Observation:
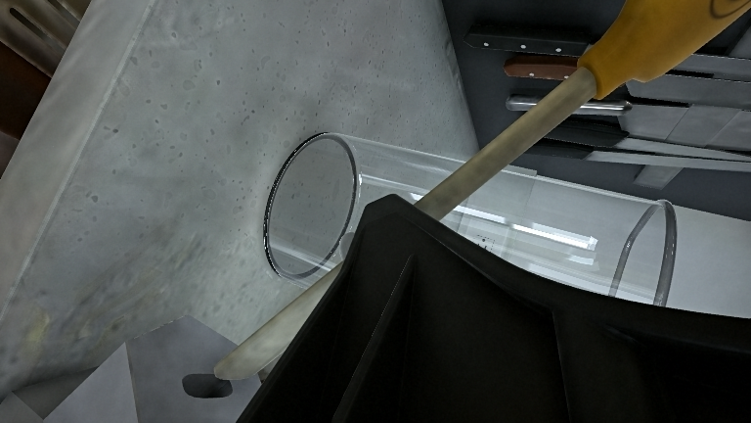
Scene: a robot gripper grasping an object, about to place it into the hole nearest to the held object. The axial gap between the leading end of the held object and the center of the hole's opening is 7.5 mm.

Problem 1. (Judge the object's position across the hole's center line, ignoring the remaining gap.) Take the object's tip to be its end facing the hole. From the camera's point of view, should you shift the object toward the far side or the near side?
The near side
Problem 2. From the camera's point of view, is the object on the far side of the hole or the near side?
The far side
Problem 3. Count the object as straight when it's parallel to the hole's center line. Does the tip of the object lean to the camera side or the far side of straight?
It leans to the far side, by 5°.
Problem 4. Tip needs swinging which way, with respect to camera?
Toward the camera.
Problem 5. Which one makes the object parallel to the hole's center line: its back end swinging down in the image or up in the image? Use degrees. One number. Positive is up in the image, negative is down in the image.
2
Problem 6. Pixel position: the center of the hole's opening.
(208, 385)
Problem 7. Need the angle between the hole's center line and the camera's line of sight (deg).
51°
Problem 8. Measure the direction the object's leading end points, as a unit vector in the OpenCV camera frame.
[-0.74, 0.63, 0.22]
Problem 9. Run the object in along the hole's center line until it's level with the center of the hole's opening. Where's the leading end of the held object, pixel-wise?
(216, 386)
